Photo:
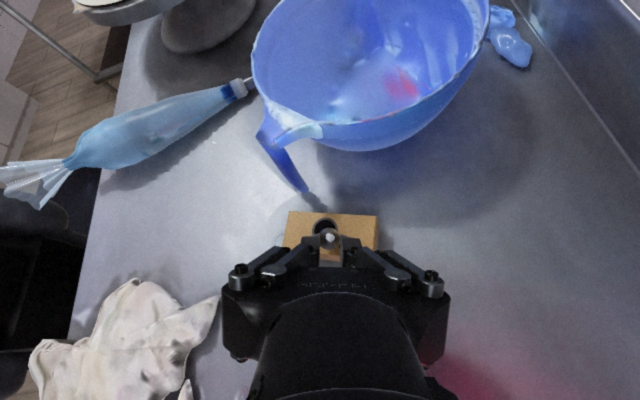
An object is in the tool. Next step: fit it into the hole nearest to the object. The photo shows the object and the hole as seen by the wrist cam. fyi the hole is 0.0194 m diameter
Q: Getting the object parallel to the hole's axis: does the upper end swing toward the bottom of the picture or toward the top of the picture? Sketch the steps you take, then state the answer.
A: Lower end at (328,238)
30 mm back along its center line: (330,237)
If it were straight, that would be at (318,228)
The difference has a component of 9.2 px toward the bottom of the picture
At about 1.32 px/mm, that's 9.2 / 1.32 = 7.0 mm
Its upper end leans asin(7.0 / 30) = 13° that way, so its lower end points toward the top of the picture
Answer: up

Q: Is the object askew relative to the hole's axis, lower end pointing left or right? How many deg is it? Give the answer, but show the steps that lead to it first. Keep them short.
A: Lower end at (328,238)
30 mm back along its center line: (330,237)
If it were straight, that would be at (318,228)
The difference has a component of 11.1 px right
At about 1.33 px/mm, that's 11.1 / 1.33 = 8.3 mm
Its upper end leans asin(8.3 / 30) = 16° that way, so its lower end points left
Answer: 16 degrees left

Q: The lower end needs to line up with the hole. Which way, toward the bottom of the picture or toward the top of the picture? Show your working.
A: Lower end at (328,238), hole at (324,230)
Gap along the axis ≈ 12.3 mm
Pushed straight in, it lands at (332,242)
Its miss has a component of 12.7 px toward the bottom of the picture
Scale that way ≈ 1.11 px/mm
Offset = 12.7 / 1.11 = 11.4 mm
Answer: up

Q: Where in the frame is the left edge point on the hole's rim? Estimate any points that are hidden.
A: (314,231)
